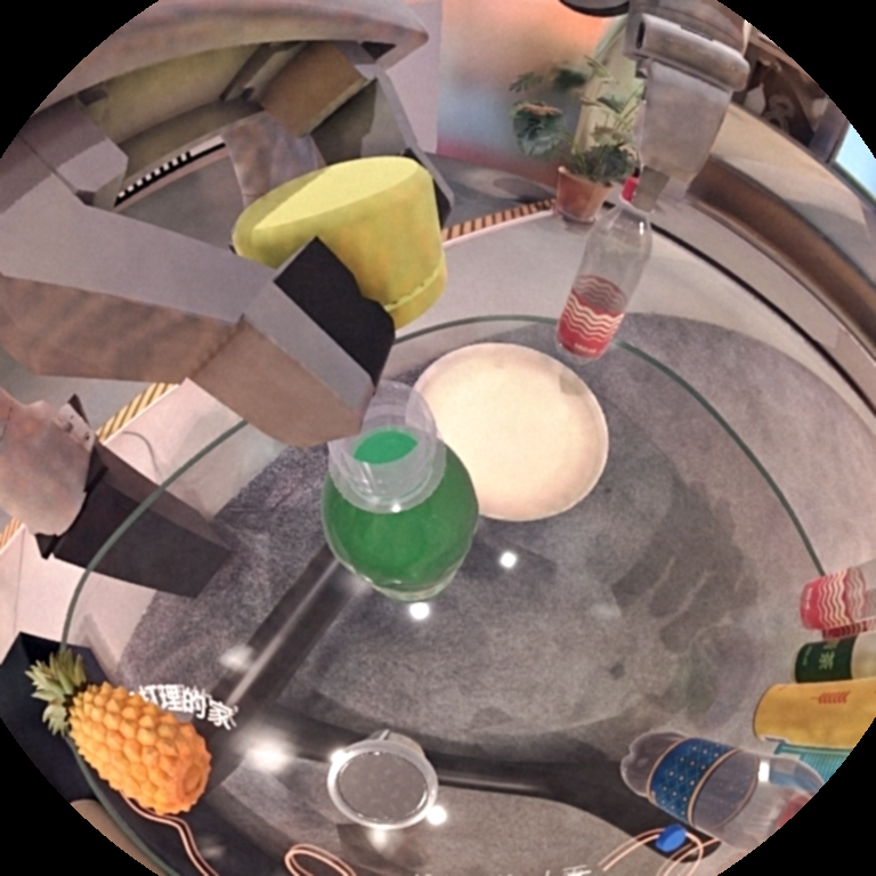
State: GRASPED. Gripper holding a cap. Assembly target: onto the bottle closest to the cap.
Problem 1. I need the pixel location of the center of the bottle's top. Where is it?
(379, 422)
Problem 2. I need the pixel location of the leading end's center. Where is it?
(356, 287)
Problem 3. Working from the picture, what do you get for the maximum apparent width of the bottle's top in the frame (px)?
107 px
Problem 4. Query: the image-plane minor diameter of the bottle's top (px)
91 px
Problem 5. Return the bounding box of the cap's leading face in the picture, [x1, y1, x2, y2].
[273, 244, 446, 349]
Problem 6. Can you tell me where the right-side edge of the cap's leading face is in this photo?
(443, 264)
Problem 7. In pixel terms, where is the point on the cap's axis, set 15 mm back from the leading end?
(332, 209)
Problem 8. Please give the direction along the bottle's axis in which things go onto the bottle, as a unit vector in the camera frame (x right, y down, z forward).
[-0.03, 0.48, 0.87]
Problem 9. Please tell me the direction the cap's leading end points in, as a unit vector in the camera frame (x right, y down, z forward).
[0.12, 0.53, 0.84]
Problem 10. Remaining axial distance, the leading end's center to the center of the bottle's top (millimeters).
34 mm
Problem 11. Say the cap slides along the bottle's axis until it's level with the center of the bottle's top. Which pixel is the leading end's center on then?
(377, 399)
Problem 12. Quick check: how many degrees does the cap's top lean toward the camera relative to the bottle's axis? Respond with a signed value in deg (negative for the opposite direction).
-5
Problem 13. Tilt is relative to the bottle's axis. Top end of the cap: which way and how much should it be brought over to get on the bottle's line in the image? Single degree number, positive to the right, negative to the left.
7°
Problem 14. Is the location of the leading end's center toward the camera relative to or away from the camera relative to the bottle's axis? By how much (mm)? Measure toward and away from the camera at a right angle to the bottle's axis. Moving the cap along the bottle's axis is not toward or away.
away, 7 mm
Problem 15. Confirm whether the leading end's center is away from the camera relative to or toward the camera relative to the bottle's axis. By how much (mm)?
away, 7 mm
